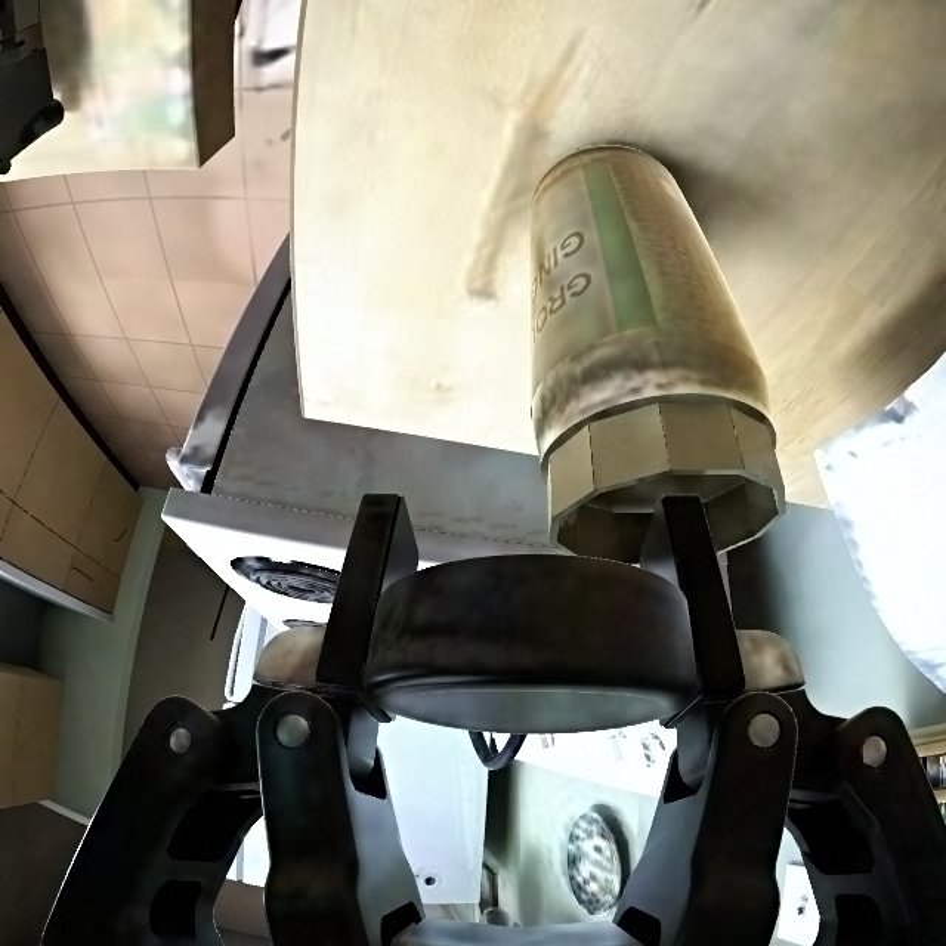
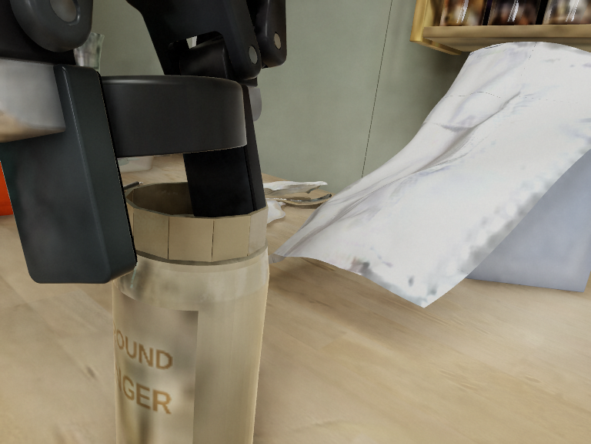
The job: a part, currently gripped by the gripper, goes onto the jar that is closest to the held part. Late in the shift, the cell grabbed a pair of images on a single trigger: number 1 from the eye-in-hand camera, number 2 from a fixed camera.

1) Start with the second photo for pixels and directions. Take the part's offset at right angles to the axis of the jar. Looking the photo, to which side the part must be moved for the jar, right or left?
Right

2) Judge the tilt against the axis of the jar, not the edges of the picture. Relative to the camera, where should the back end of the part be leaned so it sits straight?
Toward the camera

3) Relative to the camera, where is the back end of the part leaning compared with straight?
Away from the camera

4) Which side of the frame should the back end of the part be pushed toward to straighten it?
Right

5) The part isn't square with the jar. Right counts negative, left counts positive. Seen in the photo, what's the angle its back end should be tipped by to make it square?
-8.7°

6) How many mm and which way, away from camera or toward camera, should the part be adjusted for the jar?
19.3 mm away from the camera.

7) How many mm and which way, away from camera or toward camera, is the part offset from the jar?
19.3 mm toward the camera.

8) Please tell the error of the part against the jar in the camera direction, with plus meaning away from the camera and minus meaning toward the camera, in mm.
-19.3 mm
